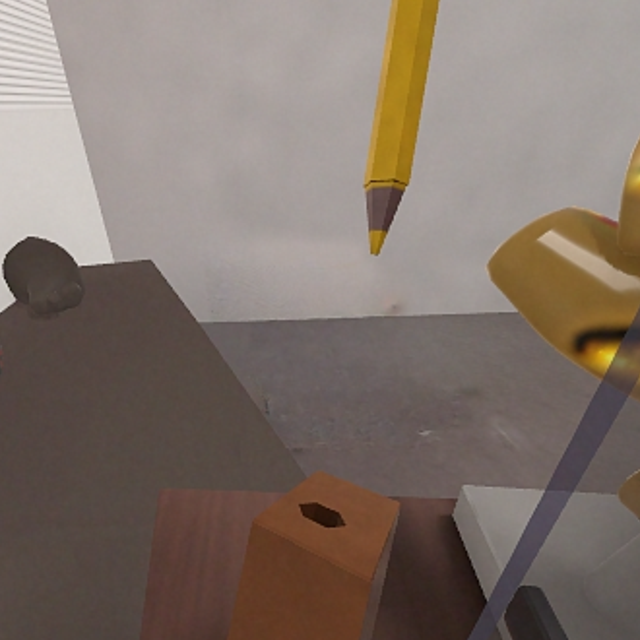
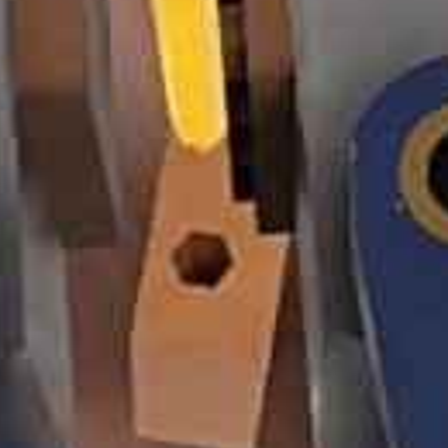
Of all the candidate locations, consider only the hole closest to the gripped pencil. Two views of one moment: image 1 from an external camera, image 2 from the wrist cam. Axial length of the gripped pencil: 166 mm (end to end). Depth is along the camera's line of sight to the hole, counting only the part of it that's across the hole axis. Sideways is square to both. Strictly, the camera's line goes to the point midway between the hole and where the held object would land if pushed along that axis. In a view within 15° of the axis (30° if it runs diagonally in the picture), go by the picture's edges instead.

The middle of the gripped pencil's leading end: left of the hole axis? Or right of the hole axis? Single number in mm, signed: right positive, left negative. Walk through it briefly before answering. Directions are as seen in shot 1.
Leading end at (374, 254), hole at (321, 514)
Gap along the axis ≈ 49.4 mm
Pushed straight in, it lands at (317, 520)
Its miss has a component of 3.2 px left
Scale that way ≈ 5.82 px/mm
Offset = 3.2 / 5.82 = 0.5 mm
=> -0.5
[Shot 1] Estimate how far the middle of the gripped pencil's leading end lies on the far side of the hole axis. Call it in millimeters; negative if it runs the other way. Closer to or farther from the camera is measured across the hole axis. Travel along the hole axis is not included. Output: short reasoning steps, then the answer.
Shot 1: leading end at (374, 254), hole at (321, 514)
Shot 2: leading end at (204, 148), hole at (202, 259)
Let g be the gap along the axis, d the offset away from shot 1's camera, and s the offset to the right in shot 1
s ≈ -0.5 mm
In shot 1 it looks 44.2 mm out along the axis: 0.92 g + 0.39 d = 44.2
In shot 2 it looks 13.7 mm out along the axis: 0.34 g + 0.94 d + 0.08 s = 13.7
Solving: g = 49.4 mm, d = -3.3 mm
=> -3.3
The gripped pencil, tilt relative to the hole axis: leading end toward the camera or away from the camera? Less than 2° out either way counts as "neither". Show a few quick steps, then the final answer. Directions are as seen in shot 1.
If it were straight, the gripped pencil would be seen about 104° from end-on
It's seen about 98° from end-on
Its back end leans 104 - 98 = 6° toward the camera, so its leading end points away from the camera
=> Away
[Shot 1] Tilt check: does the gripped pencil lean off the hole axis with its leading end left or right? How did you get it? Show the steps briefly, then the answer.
Leading end at (374, 254)
30 mm back along its center line: (402, 77)
If it were straight, that would be at (410, 88)
The difference has a component of 9.9 px left
At about 6.3 px/mm, that's 9.9 / 6.3 = 1.6 mm
Its back end leans asin(1.6 / 30) = 3° that way, so its leading end points right
=> Right
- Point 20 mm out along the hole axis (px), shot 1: (343, 412)
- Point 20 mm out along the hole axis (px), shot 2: (204, 209)
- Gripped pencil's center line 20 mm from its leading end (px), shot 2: (199, 98)
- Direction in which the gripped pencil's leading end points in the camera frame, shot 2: [0.12, 0.23, 0.97]
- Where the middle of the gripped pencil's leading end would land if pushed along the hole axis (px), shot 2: (199, 281)
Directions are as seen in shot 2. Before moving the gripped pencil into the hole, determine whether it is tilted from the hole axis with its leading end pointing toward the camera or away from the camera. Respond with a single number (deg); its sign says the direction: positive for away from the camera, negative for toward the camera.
6
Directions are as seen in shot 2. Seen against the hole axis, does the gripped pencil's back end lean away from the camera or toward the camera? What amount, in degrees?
Toward, 6°
